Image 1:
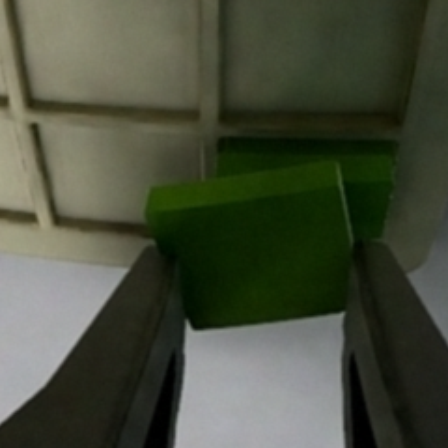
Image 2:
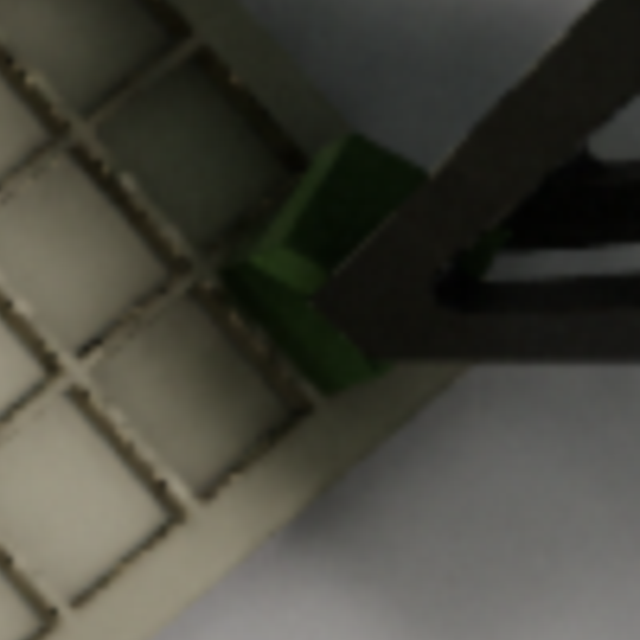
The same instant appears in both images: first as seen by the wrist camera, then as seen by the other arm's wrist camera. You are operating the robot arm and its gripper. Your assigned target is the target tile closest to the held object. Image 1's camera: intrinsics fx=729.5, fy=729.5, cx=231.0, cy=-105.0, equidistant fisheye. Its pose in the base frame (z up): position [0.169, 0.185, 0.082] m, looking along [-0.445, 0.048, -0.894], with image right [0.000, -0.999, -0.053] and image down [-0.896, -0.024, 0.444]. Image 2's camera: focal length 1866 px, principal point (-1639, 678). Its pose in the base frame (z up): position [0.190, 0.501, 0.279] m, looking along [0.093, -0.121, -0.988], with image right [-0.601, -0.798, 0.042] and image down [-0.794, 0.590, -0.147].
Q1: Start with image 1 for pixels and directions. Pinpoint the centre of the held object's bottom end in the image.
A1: (260, 240)
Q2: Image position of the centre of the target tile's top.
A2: (299, 235)
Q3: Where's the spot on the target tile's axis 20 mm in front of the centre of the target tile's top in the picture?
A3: (300, 350)
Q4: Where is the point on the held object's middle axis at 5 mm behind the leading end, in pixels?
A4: (259, 265)
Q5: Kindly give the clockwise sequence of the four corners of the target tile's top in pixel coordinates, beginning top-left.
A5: (212, 178), (396, 181), (372, 280), (215, 278)
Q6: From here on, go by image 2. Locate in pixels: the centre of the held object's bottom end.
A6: (364, 250)
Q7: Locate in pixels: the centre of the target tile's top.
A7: (377, 270)
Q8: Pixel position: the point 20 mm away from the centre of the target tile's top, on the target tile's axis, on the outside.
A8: (531, 219)
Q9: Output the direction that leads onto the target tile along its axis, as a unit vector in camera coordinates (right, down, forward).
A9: [-0.04, 0.15, 0.99]
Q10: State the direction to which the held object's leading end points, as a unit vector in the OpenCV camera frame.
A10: [0.04, 0.27, 0.96]
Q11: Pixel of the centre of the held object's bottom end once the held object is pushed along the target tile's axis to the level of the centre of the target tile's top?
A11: (326, 263)
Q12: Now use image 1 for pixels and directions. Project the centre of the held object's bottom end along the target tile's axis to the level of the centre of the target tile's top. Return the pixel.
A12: (261, 211)
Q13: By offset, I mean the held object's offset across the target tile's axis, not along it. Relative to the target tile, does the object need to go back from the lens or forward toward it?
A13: Back from the lens, 5.9 mm.
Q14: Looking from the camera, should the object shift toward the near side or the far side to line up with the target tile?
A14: Far side
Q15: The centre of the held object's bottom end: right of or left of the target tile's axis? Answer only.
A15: Left
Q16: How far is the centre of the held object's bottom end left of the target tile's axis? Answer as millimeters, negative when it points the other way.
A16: 5.6
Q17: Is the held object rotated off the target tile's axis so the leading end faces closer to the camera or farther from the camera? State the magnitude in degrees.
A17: Farther, 8.6°
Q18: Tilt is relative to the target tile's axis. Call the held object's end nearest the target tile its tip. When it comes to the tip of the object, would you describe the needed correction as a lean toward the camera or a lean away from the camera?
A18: Toward
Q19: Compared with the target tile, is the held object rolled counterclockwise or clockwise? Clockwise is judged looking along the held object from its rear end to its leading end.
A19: Counterclockwise
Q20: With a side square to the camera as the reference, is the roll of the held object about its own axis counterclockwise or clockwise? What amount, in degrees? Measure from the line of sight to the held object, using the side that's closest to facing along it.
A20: Counterclockwise, 11.9°
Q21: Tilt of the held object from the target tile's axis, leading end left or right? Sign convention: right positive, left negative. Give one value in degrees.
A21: -1.2
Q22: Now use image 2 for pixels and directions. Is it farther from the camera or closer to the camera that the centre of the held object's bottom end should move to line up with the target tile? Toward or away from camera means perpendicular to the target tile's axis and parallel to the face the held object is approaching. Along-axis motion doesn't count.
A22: Farther
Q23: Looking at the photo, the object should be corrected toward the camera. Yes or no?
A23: No
